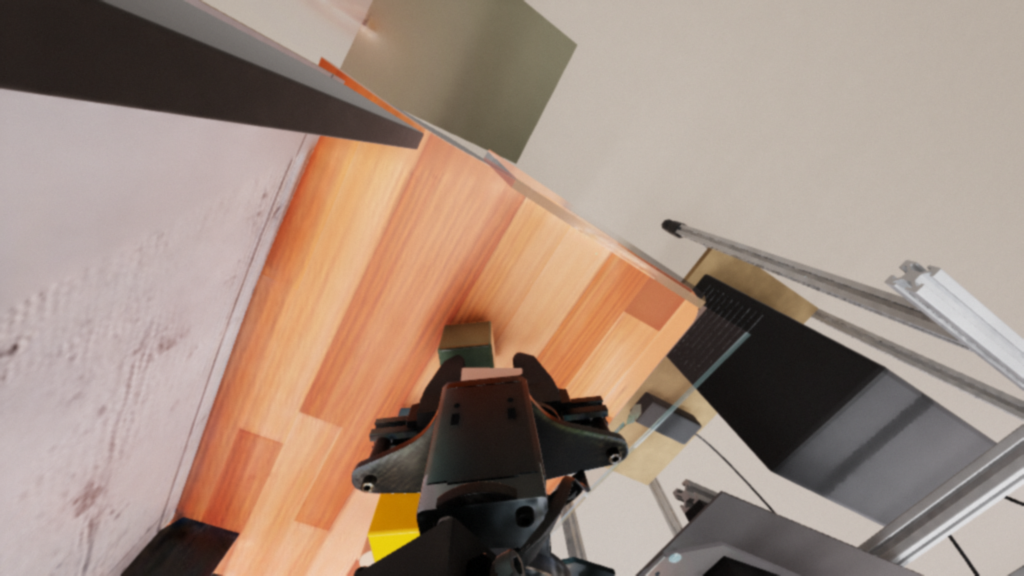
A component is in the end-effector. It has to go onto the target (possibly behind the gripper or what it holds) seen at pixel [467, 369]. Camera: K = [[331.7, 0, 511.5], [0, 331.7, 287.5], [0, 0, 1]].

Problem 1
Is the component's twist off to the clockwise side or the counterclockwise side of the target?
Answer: clockwise
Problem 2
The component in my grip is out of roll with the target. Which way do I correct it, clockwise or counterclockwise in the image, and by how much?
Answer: Counterclockwise, by 8°.
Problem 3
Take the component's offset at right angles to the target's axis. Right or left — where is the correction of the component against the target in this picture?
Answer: Left
